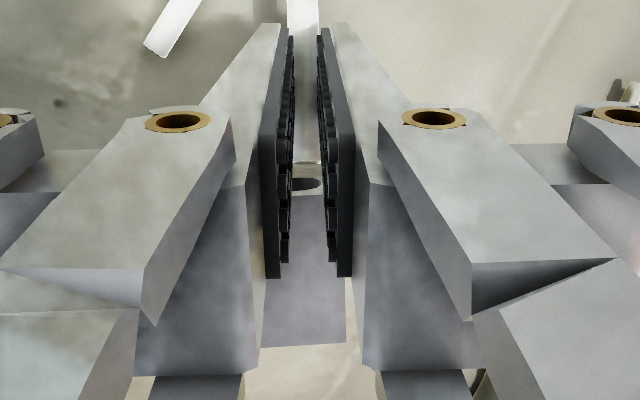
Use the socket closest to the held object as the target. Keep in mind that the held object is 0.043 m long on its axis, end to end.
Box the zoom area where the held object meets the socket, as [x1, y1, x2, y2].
[200, 50, 380, 230]
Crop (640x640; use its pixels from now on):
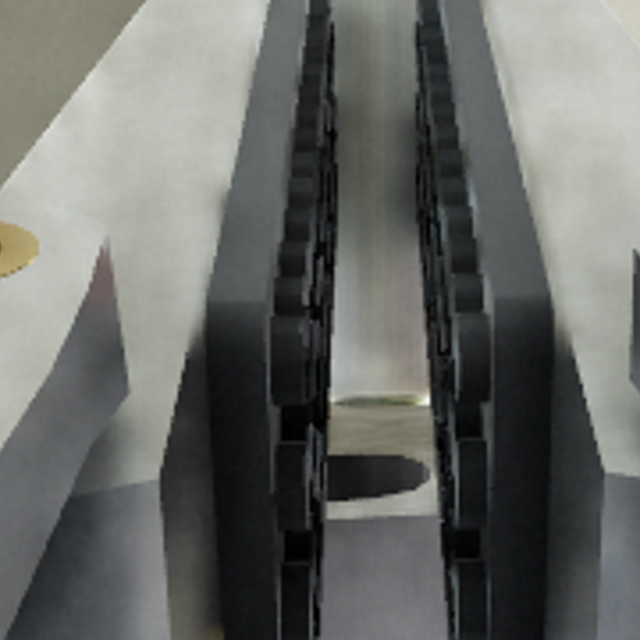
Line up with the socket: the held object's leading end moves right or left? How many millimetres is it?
Left, 4 mm
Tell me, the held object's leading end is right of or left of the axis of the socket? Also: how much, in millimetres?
Right, 4 mm
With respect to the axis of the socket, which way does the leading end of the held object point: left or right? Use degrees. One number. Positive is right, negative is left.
-1
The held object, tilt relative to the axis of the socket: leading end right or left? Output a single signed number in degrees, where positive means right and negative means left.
-1
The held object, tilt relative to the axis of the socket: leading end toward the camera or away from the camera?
Toward
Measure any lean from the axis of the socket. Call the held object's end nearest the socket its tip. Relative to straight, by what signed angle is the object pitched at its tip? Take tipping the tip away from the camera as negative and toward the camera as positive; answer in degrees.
+21°
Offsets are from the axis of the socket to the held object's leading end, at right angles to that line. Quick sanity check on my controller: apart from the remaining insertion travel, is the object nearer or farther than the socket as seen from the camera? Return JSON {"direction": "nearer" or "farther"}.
{"direction": "farther"}
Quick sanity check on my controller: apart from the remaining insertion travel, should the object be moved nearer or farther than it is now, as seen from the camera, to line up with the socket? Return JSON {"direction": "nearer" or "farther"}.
{"direction": "nearer"}
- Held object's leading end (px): (382, 402)
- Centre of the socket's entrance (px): (329, 477)
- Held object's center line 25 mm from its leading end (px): (370, 48)
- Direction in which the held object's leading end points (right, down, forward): [0.03, 1.00, -0.07]
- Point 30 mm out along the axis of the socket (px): (302, 6)
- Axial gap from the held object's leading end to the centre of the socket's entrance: 3 mm
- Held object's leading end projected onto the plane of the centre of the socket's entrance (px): (384, 447)
